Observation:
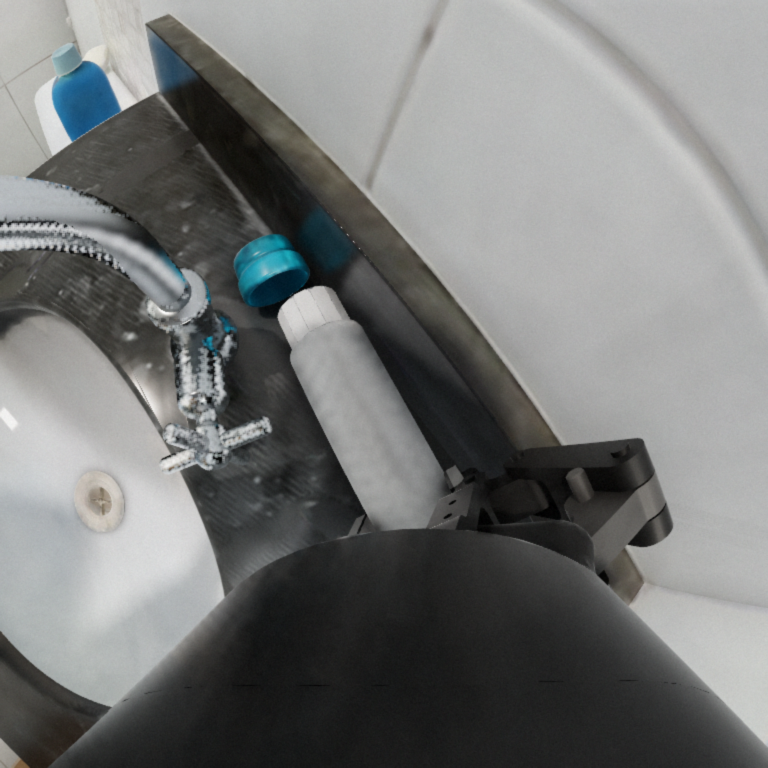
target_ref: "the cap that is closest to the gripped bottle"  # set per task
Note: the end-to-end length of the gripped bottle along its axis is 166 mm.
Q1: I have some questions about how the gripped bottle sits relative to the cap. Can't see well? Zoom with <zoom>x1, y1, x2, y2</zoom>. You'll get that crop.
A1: <zoom>150, 170, 510, 530</zoom>
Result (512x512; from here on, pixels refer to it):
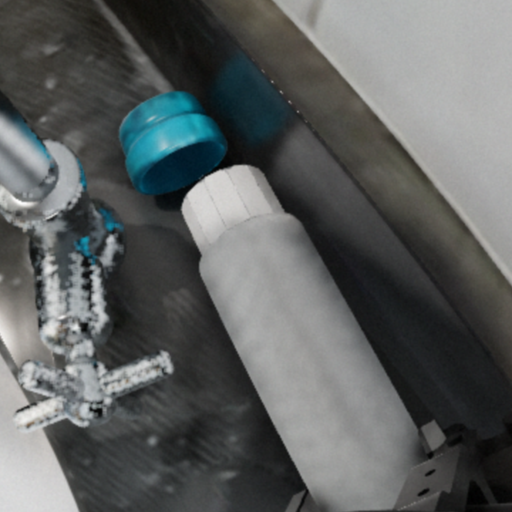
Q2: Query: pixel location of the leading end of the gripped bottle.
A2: [222, 194]
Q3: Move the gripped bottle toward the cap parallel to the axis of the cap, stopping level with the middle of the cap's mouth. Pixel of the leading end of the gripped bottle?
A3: [203, 157]
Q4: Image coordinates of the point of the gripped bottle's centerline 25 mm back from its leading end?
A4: [250, 248]
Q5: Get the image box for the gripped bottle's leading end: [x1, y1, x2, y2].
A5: [181, 164, 263, 221]
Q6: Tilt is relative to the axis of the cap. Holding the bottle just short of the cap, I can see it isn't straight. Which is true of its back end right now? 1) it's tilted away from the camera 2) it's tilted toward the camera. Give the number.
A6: 2
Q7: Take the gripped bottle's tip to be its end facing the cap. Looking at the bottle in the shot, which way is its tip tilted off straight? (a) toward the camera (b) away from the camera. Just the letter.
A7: b
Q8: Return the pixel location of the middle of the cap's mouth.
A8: [182, 168]
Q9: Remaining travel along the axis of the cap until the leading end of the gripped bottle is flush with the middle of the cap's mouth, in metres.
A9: 0.0170 m
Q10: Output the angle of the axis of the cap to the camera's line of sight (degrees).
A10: 67
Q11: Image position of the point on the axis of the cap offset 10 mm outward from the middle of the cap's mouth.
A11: [193, 190]
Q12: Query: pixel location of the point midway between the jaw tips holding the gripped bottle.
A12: [379, 489]
